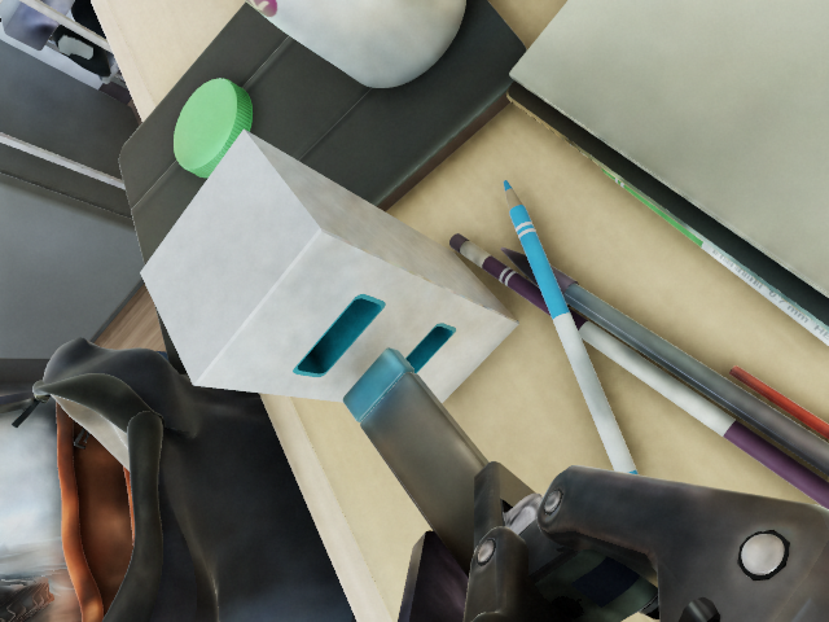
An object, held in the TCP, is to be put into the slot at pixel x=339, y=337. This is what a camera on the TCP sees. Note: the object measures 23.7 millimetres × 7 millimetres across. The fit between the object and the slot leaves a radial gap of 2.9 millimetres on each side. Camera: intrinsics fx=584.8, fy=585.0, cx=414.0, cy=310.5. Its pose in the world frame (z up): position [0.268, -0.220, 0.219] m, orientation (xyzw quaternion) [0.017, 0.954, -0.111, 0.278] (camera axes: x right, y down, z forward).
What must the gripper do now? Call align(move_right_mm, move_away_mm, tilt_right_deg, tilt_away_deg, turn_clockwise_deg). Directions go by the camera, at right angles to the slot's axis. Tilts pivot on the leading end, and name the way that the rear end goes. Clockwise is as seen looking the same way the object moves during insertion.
align(-1.1, -17.1, -2, 0, -1)
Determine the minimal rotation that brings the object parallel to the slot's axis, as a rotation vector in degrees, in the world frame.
[1, 1, -2]
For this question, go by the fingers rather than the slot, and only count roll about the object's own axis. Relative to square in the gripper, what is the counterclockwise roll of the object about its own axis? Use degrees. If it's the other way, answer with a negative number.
-2
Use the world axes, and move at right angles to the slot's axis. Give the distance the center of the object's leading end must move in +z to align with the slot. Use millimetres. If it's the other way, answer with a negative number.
15.9
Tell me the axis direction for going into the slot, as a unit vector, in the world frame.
[0.67, -0.75, 0.00]
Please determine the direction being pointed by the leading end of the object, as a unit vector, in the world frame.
[0.69, -0.73, 0.02]
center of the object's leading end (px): (368, 373)
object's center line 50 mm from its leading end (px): (466, 502)
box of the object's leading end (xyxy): [338, 344, 398, 400]
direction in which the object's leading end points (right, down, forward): [-0.57, -0.65, 0.50]
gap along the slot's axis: 6.1 mm
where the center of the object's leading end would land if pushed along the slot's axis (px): (359, 359)
